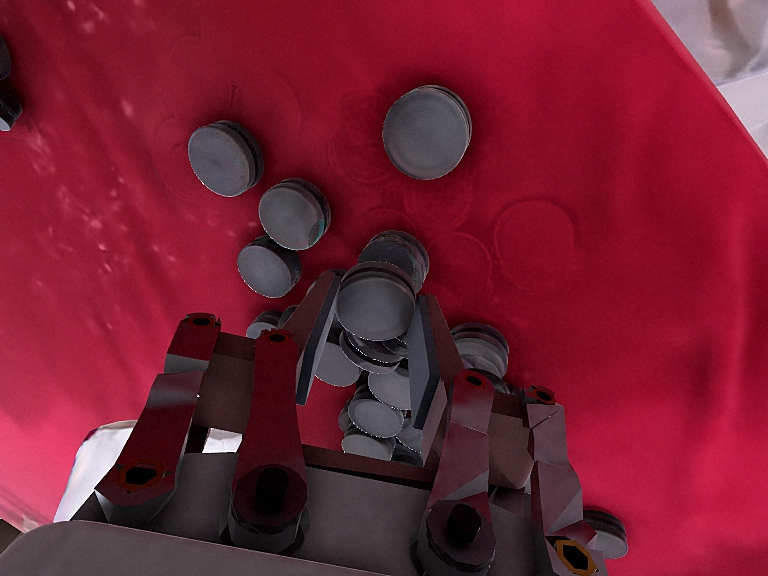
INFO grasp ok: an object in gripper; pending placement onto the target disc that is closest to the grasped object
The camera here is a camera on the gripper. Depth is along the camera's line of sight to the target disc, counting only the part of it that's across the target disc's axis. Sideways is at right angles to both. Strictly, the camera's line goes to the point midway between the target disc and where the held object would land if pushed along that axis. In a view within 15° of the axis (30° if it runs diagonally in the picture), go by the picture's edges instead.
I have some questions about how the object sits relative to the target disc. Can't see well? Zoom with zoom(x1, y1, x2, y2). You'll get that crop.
zoom(300, 210, 460, 370)
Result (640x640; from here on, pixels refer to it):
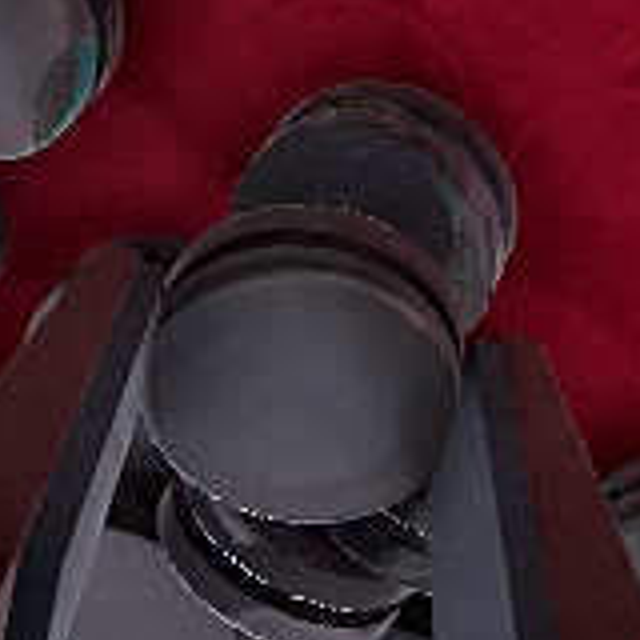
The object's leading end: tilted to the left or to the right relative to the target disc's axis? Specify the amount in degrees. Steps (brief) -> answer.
Leading end at (310, 331)
10 mm back along its center line: (300, 389)
If it were straight, that would be at (279, 383)
The difference has a component of 20.3 px to the right
At about 9.67 px/mm, that's 20.3 / 9.67 = 2.1 mm
Its rear end leans asin(2.1 / 10) = 12° that way, so its leading end points to the left
Answer: 12° left
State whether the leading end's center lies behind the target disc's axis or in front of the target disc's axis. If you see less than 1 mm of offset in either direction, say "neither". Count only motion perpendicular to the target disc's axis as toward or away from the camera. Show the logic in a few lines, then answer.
Leading end at (310, 331), target disc at (358, 251)
Gap along the axis ≈ 20.6 mm
Pushed straight on, it lands at (365, 236)
Its miss has a component of 15.9 px toward the viewer
Scale that way ≈ 6.88 px/mm
Offset = 15.9 / 6.88 = 2.3 mm
Answer: In front
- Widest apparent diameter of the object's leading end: 305 px
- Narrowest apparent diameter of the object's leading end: 241 px
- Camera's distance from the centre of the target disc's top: 19.3 cm
